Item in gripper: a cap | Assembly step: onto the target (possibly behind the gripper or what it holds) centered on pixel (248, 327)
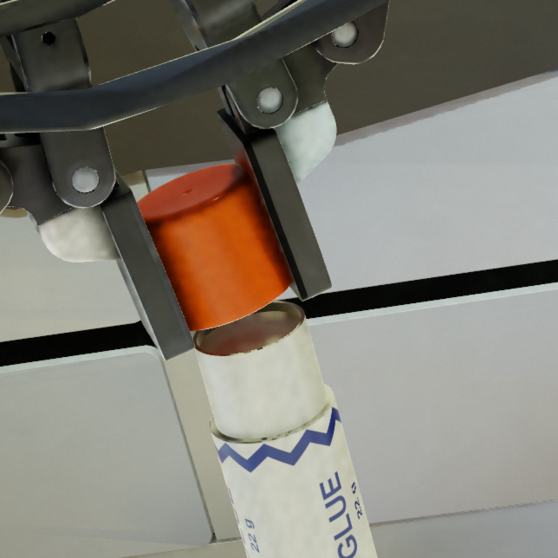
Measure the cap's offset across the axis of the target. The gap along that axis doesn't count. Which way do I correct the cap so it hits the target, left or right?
right
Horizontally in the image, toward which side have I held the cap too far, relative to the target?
The left.
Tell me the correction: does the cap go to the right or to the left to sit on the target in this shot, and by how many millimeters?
To the right, 1.6 millimeters
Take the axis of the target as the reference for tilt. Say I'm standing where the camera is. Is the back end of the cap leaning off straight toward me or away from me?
Away
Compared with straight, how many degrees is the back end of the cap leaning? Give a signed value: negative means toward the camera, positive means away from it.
+4°
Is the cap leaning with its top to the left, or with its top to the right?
Top to the left
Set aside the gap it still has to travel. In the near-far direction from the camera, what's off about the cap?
It's too far from the camera.
